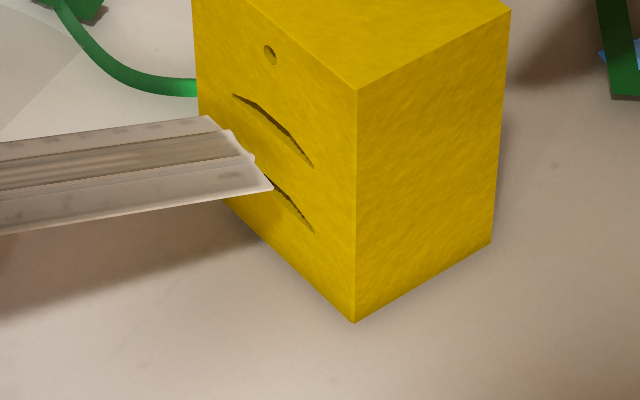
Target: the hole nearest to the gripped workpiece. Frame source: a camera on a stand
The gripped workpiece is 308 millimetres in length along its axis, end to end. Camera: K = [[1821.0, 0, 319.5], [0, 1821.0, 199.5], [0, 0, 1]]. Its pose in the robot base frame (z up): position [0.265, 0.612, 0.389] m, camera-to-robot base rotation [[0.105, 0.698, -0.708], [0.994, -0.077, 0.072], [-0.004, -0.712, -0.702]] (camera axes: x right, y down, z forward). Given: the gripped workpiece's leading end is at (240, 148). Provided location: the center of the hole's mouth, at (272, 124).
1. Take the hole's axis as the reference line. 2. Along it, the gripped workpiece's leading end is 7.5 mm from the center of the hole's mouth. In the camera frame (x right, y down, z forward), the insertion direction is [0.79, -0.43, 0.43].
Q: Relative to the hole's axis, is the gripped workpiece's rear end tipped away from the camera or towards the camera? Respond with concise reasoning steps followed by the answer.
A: If it were straight, the gripped workpiece would be seen about 66° from end-on
It's seen about 56° from end-on
Its rear end leans 66 - 56 = 10° towards the camera, so its leading end points away from the camera
Answer: Towards
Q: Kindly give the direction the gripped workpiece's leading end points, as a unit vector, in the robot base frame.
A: [-0.43, 0.84, -0.32]
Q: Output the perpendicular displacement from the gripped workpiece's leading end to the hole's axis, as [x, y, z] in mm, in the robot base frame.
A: [2.8, 1.7, 5.9]
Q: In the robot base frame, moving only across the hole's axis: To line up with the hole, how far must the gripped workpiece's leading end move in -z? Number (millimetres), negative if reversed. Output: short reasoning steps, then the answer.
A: Move down in the image ≈ -1.5 mm, along [0.63, 0.39, -0.67]
Move away from the camera ≈ -6.6 mm, along [-0.57, -0.35, -0.75]
z: -1.5 × -0.67 + -6.6 × -0.75 = 6.0 mm
Answer: -6.0
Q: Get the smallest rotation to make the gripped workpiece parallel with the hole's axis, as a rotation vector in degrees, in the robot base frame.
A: [16, 10, 5]
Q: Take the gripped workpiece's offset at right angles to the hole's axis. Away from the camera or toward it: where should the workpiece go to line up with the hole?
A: Toward it
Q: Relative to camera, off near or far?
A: Far
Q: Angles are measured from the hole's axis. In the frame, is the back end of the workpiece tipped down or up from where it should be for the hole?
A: up
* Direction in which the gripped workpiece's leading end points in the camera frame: [0.79, -0.14, 0.59]
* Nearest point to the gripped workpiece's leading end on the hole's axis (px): (247, 137)
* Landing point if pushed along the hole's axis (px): (265, 135)
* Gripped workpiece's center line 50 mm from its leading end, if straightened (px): (69, 237)
